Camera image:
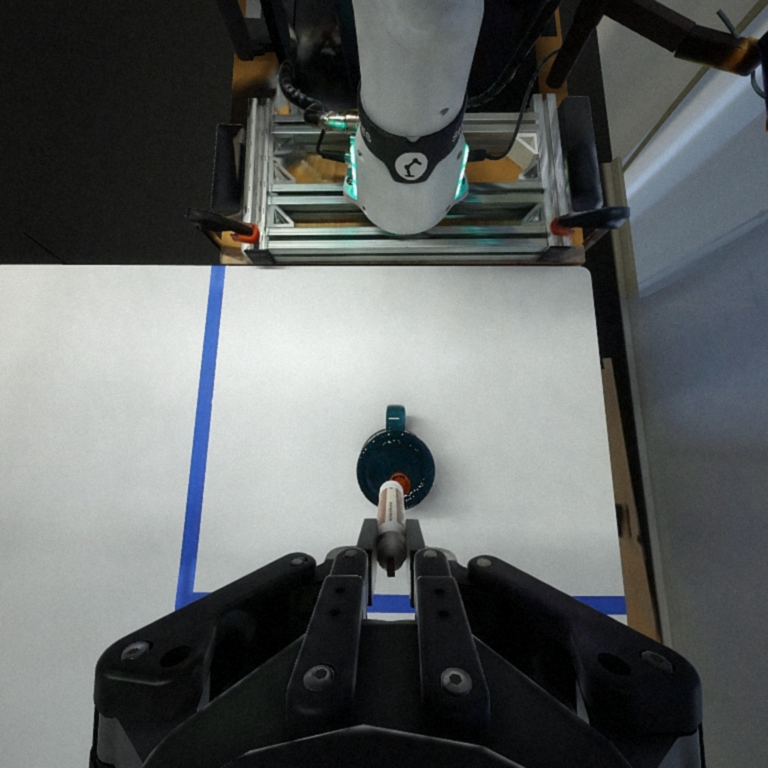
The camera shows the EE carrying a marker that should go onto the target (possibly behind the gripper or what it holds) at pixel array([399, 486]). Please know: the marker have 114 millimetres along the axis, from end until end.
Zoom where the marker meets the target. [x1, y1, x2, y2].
[340, 450, 440, 550]
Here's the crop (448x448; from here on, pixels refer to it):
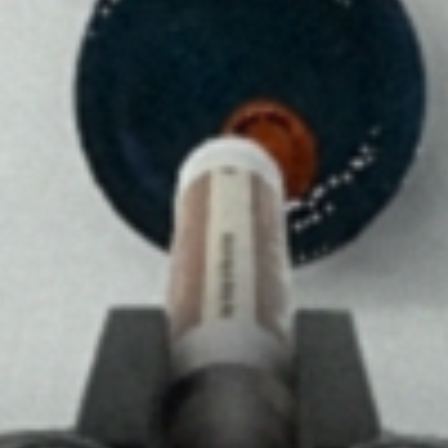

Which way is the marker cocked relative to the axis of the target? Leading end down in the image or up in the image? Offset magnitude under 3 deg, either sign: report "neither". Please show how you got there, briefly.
Leading end at [230, 189]
50 mm back along its center line: [229, 296]
If it were straight, that would be at [238, 265]
The difference has a component of 31.3 px down in the image
At about 7.73 px/mm, that's 31.3 / 7.73 = 4.0 mm
Its rear end leans asin(4.0 / 50) = 5° that way, so its leading end points up in the image
Final answer: up

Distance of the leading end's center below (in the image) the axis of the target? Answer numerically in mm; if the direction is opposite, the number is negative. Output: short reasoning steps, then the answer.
Leading end at [230, 189], target at [268, 164]
Gap along the axis ≈ 10.1 mm
Pushed straight on, it lands at [229, 178]
Its miss has a component of 13.2 px down in the image
Scale that way ≈ 5.78 px/mm
Offset = 13.2 / 5.78 = 2.3 mm
Final answer: 2.3

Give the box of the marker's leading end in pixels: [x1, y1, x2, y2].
[178, 136, 282, 242]

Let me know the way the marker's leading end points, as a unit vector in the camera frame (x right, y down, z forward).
[0.03, 0.07, 1.00]

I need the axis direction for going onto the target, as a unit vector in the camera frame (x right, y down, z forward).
[0.00, 0.15, 0.99]

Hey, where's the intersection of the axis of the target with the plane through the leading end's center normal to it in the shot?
[271, 175]
